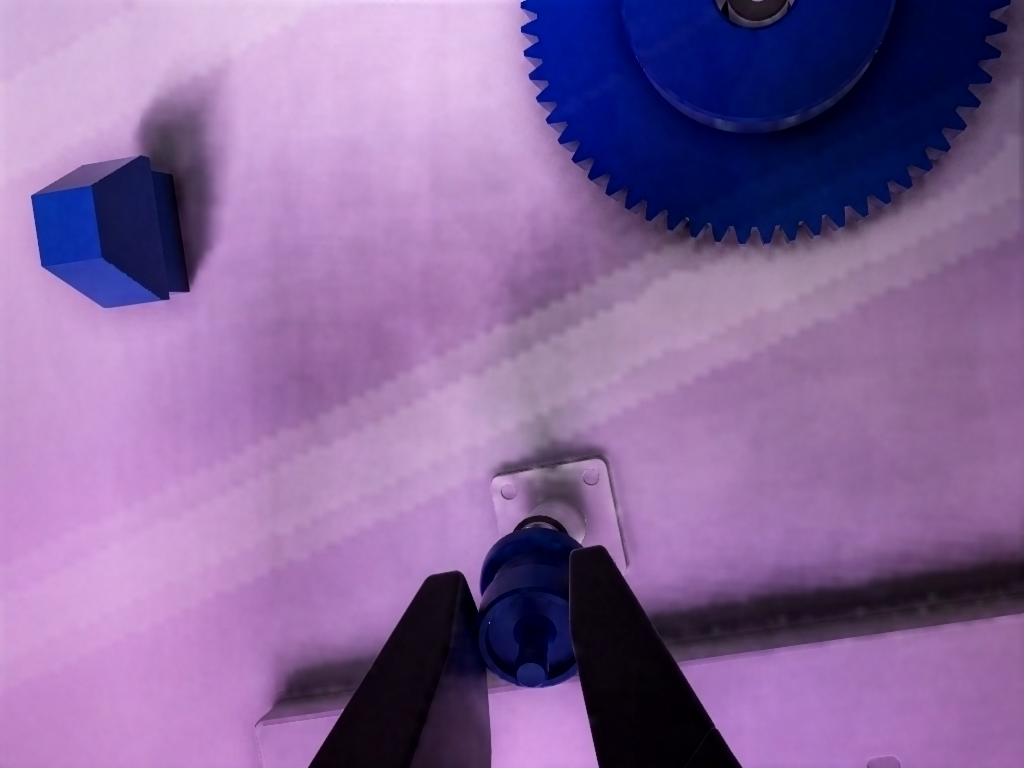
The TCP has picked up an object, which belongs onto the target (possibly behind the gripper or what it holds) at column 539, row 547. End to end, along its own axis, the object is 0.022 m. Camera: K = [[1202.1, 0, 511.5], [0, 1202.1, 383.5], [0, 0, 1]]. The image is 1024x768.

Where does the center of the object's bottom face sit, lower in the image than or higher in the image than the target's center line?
Lower

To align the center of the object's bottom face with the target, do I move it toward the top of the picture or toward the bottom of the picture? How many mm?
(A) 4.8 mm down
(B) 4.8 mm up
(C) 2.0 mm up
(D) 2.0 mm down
C

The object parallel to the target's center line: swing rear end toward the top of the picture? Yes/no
Yes

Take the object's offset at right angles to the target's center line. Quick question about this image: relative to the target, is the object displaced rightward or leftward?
It's displaced rightward.

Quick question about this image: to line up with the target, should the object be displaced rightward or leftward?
It should be displaced leftward.

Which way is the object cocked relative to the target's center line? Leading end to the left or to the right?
Left
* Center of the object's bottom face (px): (538, 576)
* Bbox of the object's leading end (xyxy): [481, 525, 596, 625]
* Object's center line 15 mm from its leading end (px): (534, 639)
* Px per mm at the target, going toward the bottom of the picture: 7.4
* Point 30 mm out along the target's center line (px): (491, 604)
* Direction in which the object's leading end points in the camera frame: [0.06, -0.34, 0.94]

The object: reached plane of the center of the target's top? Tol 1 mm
No
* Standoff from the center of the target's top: 8.1 mm
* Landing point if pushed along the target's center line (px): (549, 562)
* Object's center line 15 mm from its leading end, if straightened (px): (515, 606)
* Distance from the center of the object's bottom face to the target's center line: 2.3 mm
